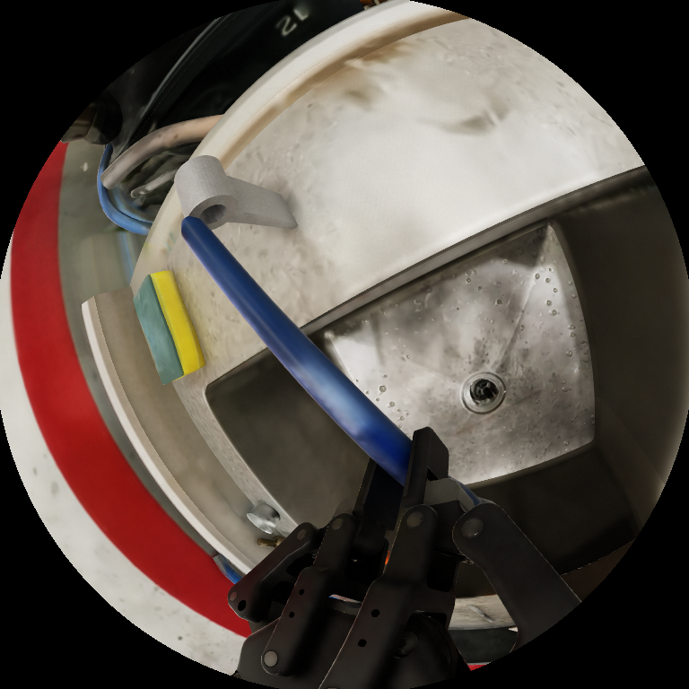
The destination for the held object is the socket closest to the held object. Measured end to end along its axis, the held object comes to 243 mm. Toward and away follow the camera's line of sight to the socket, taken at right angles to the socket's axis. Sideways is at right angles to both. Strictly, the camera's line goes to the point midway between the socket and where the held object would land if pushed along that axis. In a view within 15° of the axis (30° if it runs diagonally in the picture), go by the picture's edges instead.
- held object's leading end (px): (186, 221)
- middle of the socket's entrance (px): (213, 214)
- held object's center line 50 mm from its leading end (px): (264, 315)
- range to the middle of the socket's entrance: 11.0 cm
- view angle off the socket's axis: 54°
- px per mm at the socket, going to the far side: 1.3
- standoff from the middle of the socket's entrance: 2.4 mm
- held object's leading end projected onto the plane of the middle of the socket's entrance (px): (185, 216)
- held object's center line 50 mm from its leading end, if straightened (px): (234, 336)
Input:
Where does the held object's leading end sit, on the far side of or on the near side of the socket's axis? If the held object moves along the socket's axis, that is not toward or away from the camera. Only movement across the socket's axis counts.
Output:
near side
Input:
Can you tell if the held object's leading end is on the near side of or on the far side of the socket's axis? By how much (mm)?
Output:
near side, 6.8 mm
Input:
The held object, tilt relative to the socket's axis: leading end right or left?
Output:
left
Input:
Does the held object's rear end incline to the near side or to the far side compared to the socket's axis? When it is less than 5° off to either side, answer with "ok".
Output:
ok
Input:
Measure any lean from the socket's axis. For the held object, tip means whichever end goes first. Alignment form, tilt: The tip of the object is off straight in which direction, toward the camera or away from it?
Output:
The tip is off straight by 2° toward the camera.
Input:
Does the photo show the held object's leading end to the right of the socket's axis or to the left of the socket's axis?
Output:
left
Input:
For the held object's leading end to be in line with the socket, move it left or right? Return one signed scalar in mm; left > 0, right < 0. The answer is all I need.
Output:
-10.9
